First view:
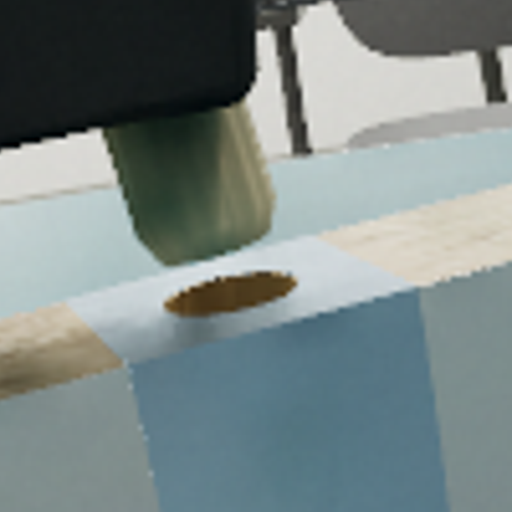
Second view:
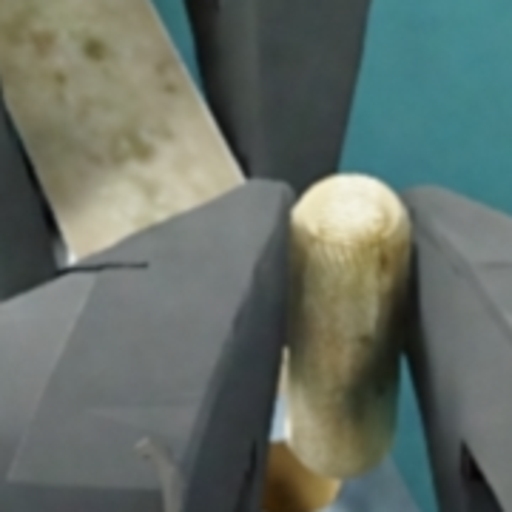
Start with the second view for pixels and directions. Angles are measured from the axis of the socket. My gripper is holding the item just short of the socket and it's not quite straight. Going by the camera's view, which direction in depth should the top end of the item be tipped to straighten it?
Away from the camera

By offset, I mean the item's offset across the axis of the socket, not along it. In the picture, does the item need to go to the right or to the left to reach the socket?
It needs to go to the left.

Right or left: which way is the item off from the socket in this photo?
It's off to the right.
